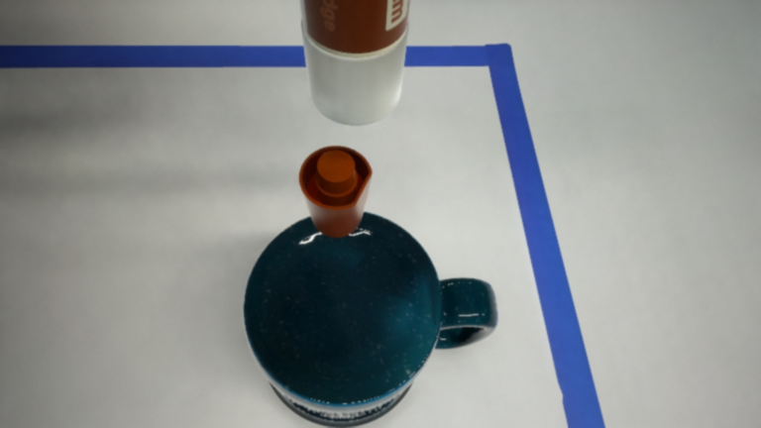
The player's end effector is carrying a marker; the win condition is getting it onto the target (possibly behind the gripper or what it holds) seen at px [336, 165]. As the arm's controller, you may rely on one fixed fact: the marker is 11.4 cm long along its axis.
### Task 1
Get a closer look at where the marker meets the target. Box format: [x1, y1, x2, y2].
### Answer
[200, 10, 440, 250]
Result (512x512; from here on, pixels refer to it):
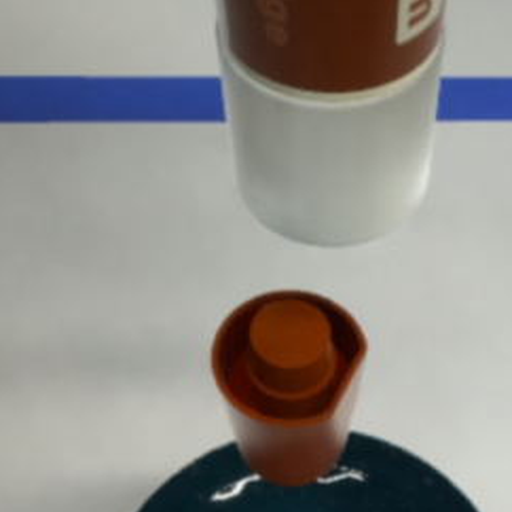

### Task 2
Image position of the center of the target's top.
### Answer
(290, 332)

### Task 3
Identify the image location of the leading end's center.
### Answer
(331, 172)

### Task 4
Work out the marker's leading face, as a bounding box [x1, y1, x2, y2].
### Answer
[233, 101, 428, 249]

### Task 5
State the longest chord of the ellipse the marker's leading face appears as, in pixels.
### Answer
195 px

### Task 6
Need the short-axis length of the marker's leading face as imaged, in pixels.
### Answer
147 px

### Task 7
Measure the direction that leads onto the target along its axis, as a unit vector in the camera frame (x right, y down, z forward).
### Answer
[-0.08, 0.43, 0.90]

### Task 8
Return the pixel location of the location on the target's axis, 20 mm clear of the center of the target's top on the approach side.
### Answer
(289, 223)

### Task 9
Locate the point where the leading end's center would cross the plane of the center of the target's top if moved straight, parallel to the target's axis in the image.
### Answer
(323, 323)

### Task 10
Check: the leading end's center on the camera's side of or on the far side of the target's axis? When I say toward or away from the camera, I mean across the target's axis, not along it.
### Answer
far side

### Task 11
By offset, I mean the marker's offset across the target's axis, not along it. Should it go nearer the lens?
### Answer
Yes

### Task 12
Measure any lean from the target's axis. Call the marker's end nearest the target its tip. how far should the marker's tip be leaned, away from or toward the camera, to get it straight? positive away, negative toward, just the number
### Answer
+3°
